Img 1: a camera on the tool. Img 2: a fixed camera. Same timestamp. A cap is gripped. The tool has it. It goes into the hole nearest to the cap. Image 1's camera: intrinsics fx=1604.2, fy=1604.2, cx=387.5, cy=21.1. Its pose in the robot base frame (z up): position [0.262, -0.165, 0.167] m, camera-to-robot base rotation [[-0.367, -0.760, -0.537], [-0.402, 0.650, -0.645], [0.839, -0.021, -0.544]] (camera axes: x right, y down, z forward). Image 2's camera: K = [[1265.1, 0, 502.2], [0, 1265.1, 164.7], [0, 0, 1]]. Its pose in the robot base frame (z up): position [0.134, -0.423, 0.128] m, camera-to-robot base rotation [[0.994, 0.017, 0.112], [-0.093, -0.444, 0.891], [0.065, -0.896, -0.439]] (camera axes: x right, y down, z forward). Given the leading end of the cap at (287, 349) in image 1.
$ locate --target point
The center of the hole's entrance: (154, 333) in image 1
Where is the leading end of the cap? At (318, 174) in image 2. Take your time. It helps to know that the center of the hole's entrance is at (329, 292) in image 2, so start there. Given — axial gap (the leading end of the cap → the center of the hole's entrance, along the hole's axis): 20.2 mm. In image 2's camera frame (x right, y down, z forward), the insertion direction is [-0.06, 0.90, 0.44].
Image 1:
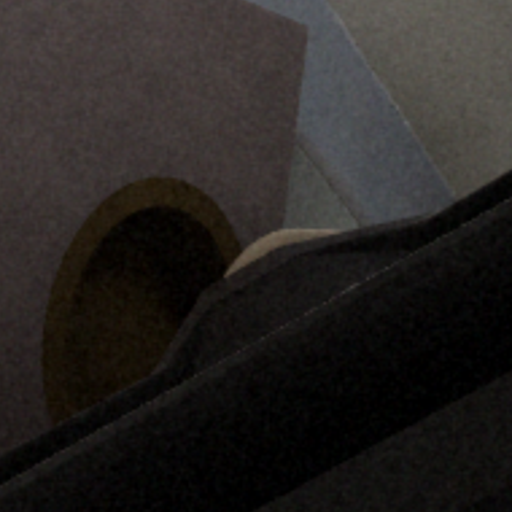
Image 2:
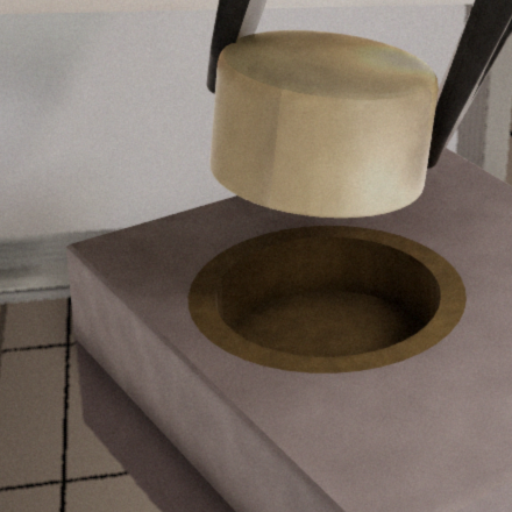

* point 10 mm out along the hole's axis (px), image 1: (214, 340)
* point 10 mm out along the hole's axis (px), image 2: (329, 233)
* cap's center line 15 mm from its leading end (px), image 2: (329, 73)
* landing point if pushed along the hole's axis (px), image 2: (318, 295)
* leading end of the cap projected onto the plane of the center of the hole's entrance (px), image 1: (164, 335)
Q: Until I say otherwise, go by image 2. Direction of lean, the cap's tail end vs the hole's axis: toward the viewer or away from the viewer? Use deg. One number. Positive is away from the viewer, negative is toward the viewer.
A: 4
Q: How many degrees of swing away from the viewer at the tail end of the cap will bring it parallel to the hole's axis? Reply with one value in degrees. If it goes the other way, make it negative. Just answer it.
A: -4
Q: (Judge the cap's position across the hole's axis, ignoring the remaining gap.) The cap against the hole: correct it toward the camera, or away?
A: away
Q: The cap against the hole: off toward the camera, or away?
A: toward the camera
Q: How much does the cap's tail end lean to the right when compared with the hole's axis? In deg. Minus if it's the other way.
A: 6
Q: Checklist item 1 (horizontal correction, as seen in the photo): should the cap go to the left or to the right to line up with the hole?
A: Right
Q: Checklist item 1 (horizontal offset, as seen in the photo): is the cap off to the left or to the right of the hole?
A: Left
